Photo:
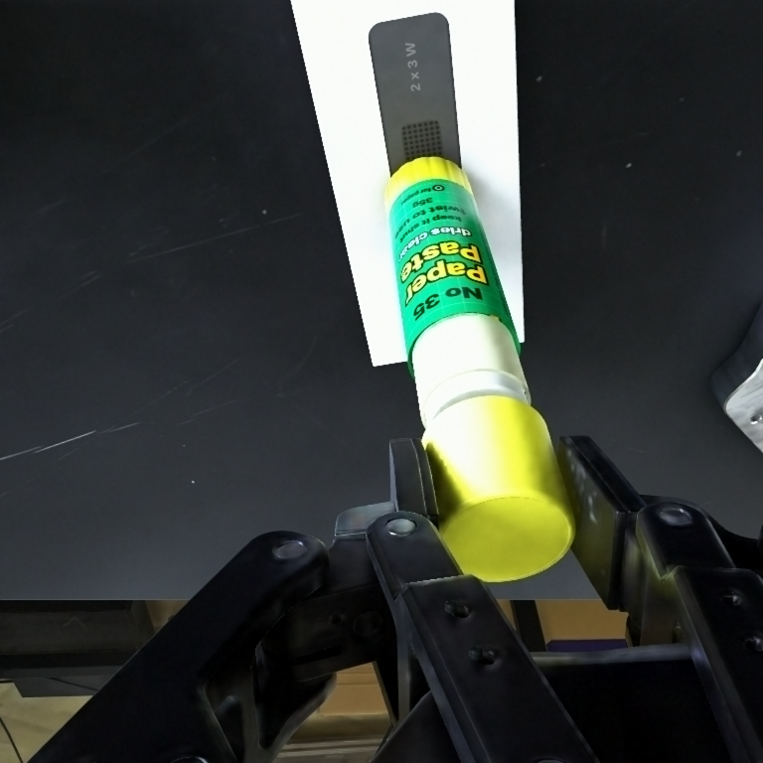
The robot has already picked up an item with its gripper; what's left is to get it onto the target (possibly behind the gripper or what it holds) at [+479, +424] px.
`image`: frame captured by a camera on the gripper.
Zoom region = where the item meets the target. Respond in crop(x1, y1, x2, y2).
crop(350, 320, 650, 620)
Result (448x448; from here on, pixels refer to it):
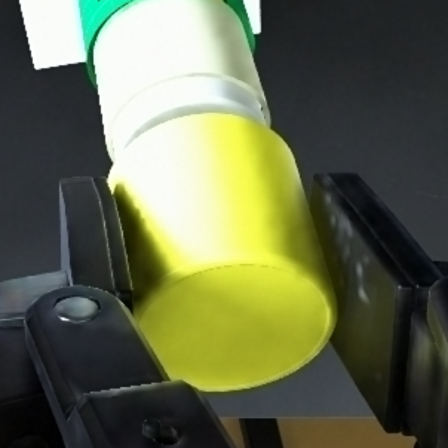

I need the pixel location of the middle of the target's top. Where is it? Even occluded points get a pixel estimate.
[193, 155]

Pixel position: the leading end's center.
[201, 184]

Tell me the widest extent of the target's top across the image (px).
156 px

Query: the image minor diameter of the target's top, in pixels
104 px

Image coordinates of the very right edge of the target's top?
[270, 139]

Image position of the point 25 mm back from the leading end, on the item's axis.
[227, 307]

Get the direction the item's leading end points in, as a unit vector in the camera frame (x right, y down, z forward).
[-0.04, -0.63, 0.77]

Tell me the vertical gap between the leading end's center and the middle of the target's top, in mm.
3.7 mm

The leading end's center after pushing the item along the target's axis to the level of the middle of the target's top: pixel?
[197, 167]

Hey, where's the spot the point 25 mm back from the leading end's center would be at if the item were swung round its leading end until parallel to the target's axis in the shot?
[230, 314]

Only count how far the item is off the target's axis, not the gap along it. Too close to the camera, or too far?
Too far.

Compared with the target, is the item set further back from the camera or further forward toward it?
Further back

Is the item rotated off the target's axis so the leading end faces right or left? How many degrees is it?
Right, 1°

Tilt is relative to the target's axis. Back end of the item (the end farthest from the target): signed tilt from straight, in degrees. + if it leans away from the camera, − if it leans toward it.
-4°

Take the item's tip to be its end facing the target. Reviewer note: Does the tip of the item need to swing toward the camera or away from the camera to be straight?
The tip needs to swing 4° toward the camera.

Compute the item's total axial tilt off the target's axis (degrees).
4°

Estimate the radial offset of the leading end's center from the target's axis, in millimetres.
3.0 mm
